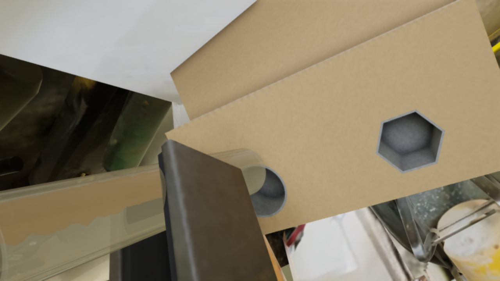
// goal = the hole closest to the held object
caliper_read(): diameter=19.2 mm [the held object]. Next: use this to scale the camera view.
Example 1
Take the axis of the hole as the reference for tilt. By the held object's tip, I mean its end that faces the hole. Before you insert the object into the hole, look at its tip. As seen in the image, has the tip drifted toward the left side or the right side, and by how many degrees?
The right side, 9 degrees

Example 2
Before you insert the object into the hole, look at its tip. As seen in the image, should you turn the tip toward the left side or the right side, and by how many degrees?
The left side, 9 degrees

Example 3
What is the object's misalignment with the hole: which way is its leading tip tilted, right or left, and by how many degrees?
Right, 9 degrees

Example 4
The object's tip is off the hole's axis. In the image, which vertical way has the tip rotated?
Down

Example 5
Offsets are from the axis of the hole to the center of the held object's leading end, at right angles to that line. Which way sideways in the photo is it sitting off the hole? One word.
left

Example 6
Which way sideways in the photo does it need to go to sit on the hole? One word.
right

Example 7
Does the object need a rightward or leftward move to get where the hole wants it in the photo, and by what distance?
Rightward, 4.9 mm

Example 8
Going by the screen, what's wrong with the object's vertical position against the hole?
It's high
